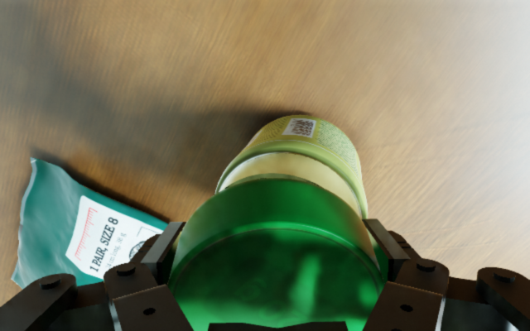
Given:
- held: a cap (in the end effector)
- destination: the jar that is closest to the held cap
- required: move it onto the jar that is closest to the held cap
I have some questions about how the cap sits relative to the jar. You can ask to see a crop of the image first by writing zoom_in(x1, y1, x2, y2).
zoom_in(170, 51, 450, 331)
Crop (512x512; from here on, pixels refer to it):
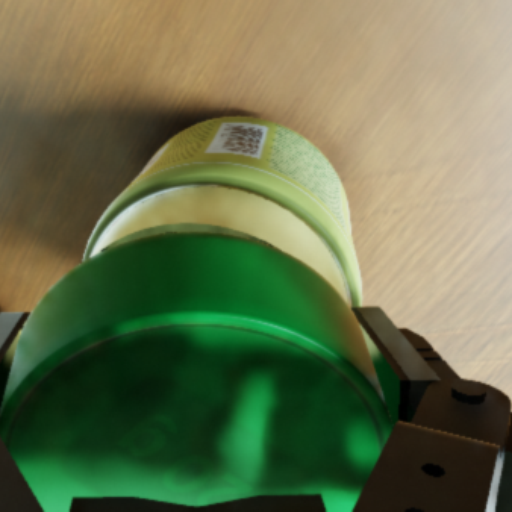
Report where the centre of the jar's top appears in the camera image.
[198, 359]
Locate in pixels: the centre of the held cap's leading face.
[191, 385]
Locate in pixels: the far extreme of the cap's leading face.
[155, 504]
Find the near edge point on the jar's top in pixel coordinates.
[236, 228]
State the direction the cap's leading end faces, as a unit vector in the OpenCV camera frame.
[0.00, -0.45, 0.89]
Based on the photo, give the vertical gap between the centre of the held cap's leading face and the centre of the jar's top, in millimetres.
9.3 mm
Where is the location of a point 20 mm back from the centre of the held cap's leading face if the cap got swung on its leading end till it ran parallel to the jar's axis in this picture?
[170, 458]
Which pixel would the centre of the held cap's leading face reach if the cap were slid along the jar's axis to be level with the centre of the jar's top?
[198, 358]
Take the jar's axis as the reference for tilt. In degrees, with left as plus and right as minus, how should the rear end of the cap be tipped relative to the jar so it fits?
+12°
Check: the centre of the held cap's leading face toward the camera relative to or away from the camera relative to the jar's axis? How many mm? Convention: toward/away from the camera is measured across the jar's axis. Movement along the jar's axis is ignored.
toward, 0.3 mm
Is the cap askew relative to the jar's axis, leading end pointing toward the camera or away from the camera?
toward
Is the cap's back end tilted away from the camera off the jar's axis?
yes
